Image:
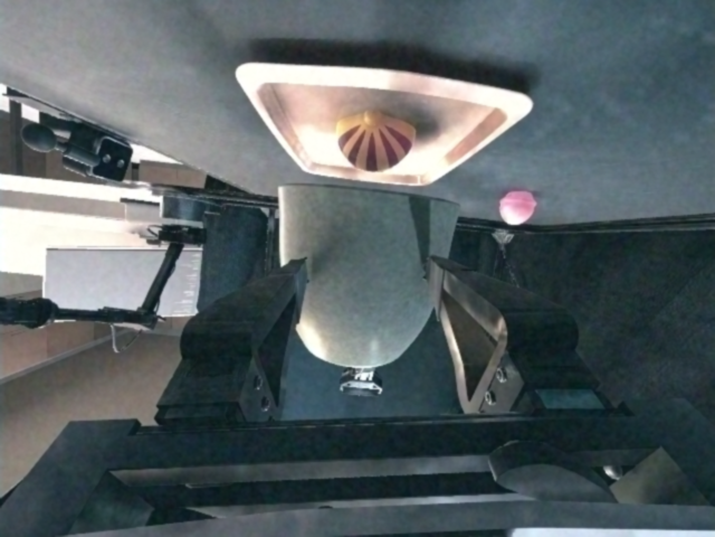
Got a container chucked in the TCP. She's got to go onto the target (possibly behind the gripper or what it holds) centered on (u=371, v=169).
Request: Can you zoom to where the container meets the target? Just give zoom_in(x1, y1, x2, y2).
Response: zoom_in(240, 70, 500, 330)
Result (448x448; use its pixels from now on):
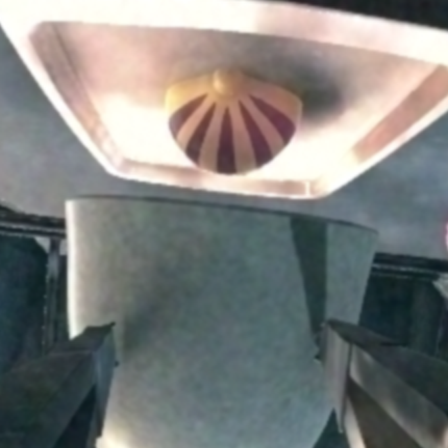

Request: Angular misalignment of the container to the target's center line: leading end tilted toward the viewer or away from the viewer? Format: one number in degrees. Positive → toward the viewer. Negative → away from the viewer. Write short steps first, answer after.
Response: If it were straight, the container would be seen about 81° from end-on
It's seen about 86° from end-on
Its back end leans 86 - 81 = 5° away from the viewer, so its leading end points toward the viewer
So: 5

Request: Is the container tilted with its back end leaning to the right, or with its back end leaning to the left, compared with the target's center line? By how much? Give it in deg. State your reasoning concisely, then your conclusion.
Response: Leading end at (221, 217)
50 mm back along its center line: (209, 337)
If it were straight, that would be at (208, 338)
The difference has a component of 0.7 px to the right
At about 2.34 px/mm, that's 0.7 / 2.34 = 0.3 mm
Its back end leans asin(0.3 / 50) = 0° that way
So: 0°

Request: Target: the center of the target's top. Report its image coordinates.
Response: (225, 171)

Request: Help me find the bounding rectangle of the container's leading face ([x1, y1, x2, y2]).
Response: [65, 193, 378, 234]

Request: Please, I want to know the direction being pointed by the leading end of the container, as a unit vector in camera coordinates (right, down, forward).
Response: [0.10, -0.98, -0.18]

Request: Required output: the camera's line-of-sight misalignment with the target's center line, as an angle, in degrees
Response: 76°

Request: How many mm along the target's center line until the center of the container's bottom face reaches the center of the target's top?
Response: 20.5 mm

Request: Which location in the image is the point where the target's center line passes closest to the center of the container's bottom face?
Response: (219, 220)

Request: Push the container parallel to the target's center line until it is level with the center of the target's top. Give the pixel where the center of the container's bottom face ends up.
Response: (226, 166)
